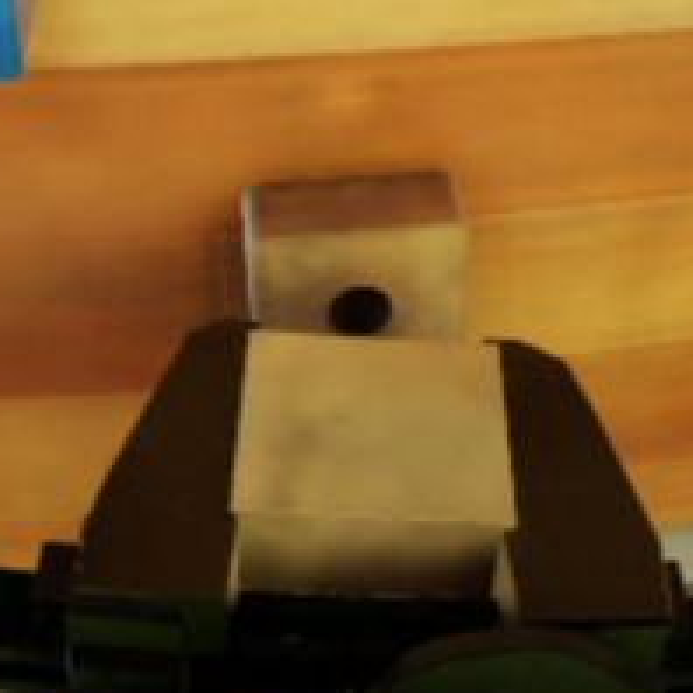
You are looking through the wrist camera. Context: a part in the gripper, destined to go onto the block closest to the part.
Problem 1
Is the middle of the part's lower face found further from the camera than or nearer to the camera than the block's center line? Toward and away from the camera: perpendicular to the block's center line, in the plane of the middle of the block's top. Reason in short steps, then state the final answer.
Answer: Leading end at x=366, y=420, block at x=362, y=316
Gap along the axis ≈ 23.2 mm
Pushed straight on, it lands at x=344, y=303
Its miss has a component of 16.0 px nearer to the camera
Scale that way ≈ 5.41 px/mm
Offset = 16.0 / 5.41 = 3.0 mm
Final answer: Nearer
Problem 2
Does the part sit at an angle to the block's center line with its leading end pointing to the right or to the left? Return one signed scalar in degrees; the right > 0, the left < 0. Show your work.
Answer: Leading end at x=366, y=420
20 mm back along its center line: x=366, y=541
If it were straight, that would be at x=390, y=540
The difference has a component of 24.2 px to the left
At about 8.79 px/mm, that's 24.2 / 8.79 = 2.8 mm
Its tail end leans asin(2.8 / 20) = 8° that way, so its leading end points to the right
Final answer: 8
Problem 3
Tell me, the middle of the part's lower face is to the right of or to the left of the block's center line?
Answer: Left
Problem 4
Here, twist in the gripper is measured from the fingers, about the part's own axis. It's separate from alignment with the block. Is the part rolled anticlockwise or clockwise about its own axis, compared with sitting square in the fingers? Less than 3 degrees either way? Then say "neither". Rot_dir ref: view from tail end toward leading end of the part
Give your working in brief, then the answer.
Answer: Across its leading end, its midline runs from x=248, y=413 to x=484, y=425
Square in the fingers, that would run from x=248, y=414 to x=484, y=424
So it's rolled about 1° clockwise
Final answer: neither
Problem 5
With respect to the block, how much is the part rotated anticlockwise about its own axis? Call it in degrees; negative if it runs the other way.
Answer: -4
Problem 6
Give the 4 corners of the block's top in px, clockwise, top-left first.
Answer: x=246, y=242, x=472, y=223, x=466, y=381, x=259, y=400
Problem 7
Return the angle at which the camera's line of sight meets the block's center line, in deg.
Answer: 41 degrees
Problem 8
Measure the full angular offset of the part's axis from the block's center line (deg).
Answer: 8 degrees
